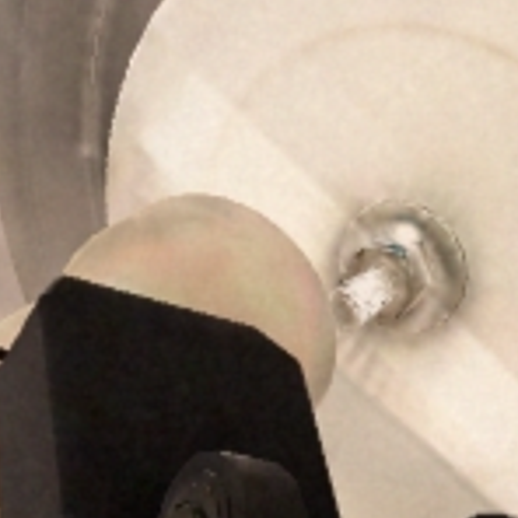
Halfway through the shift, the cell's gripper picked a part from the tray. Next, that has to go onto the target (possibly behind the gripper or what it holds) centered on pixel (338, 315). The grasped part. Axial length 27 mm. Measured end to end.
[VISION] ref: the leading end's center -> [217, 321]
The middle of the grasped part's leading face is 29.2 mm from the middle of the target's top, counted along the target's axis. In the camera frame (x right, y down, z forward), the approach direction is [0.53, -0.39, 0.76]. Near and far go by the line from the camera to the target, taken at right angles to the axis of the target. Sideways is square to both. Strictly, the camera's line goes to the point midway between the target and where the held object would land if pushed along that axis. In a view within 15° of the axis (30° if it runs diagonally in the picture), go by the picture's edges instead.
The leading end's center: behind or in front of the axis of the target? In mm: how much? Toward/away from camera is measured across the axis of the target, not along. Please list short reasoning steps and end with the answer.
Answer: Leading end at [217, 321], target at [338, 315]
Gap along the axis ≈ 29.2 mm
Pushed straight on, it lands at [369, 222]
Its miss has a component of 79.1 px toward the viewer
Scale that way ≈ 8.5 px/mm
Offset = 79.1 / 8.5 = 9.3 mm
Answer: 9.3 mm in front
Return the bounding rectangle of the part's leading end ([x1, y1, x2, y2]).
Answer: [105, 191, 339, 442]
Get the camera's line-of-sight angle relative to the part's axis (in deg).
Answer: 37
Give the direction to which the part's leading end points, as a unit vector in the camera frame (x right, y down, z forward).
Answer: [0.50, -0.41, 0.76]
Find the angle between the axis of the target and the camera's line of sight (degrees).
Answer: 34
